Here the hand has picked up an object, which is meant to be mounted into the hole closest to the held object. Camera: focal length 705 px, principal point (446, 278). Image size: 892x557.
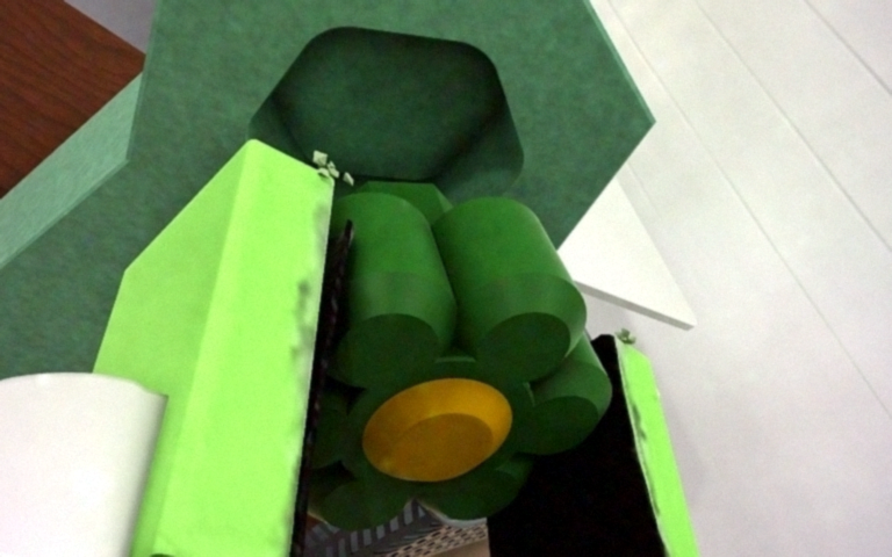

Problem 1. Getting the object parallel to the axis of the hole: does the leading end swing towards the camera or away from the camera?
Towards

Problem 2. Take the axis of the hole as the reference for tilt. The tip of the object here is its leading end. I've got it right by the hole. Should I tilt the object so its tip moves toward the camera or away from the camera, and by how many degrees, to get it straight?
Tip toward the camera, 7°

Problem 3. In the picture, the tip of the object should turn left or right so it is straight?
right

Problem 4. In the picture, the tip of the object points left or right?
left

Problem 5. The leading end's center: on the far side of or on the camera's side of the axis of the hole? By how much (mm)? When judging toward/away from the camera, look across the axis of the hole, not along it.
0 mm

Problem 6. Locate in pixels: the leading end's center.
(391, 246)

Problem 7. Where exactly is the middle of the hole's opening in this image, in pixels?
(388, 153)

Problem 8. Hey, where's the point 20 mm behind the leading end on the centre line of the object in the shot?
(417, 349)

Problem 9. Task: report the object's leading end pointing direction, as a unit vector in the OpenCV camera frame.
[-0.21, -0.61, 0.77]

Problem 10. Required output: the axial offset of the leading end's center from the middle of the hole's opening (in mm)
21

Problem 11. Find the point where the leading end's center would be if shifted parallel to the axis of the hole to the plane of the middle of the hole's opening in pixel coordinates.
(387, 156)
